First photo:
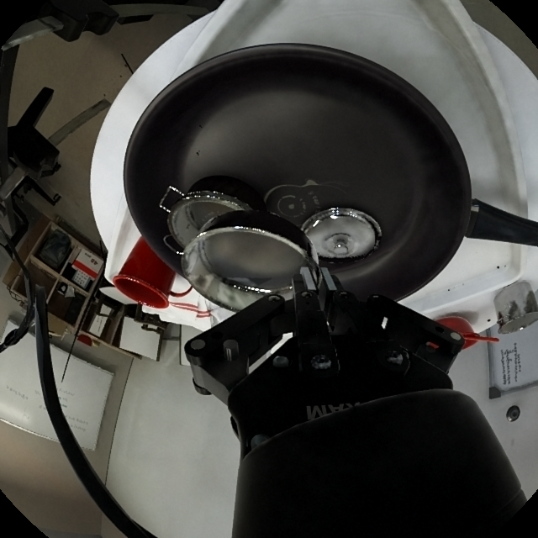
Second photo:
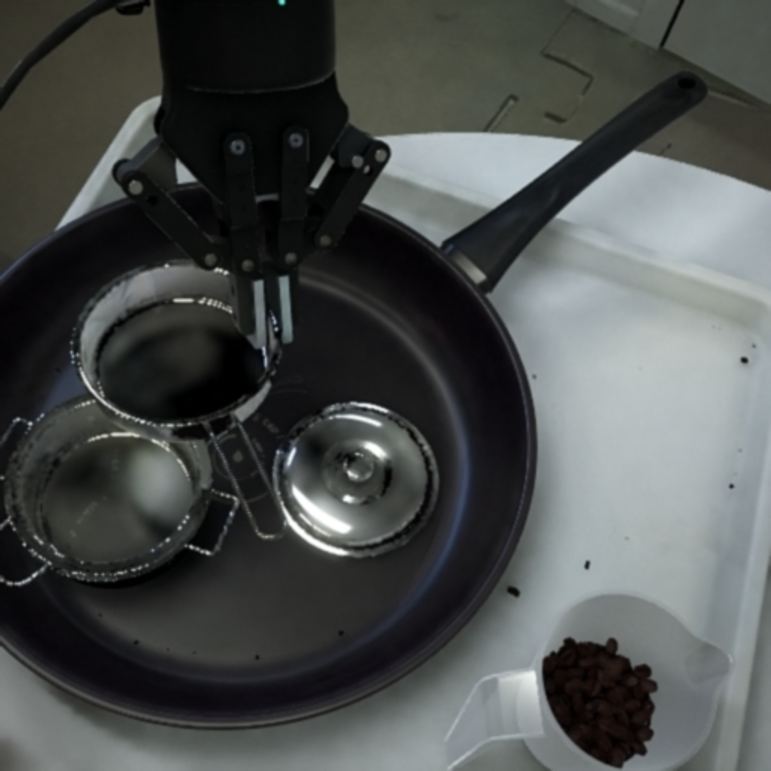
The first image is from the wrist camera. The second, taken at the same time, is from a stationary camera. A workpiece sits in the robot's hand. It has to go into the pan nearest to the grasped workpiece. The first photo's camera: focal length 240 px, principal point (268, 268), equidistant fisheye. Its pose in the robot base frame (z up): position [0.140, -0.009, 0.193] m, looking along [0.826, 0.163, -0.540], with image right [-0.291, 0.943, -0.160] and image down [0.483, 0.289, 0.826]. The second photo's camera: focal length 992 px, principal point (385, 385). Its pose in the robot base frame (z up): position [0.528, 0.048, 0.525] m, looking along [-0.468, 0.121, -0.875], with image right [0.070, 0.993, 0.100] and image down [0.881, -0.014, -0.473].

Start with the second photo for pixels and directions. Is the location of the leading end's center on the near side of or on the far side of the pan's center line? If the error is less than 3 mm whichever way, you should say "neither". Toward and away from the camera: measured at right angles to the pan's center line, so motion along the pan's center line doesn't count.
far side
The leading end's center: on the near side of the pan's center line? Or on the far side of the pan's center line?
far side
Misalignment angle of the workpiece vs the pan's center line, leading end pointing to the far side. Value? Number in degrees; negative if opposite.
-6
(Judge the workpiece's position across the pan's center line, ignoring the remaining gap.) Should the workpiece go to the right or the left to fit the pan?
It should go to the right.
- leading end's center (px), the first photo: (256, 256)
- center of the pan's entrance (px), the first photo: (288, 244)
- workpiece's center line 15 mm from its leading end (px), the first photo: (252, 272)
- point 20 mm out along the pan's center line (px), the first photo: (285, 263)
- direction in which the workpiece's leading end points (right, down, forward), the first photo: [0.14, -0.77, 0.63]
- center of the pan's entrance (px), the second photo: (238, 414)
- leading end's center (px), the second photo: (182, 367)
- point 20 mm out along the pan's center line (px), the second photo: (237, 396)
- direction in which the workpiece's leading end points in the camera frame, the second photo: [-0.08, 0.56, 0.82]
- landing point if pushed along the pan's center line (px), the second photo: (187, 395)
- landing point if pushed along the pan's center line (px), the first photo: (263, 227)
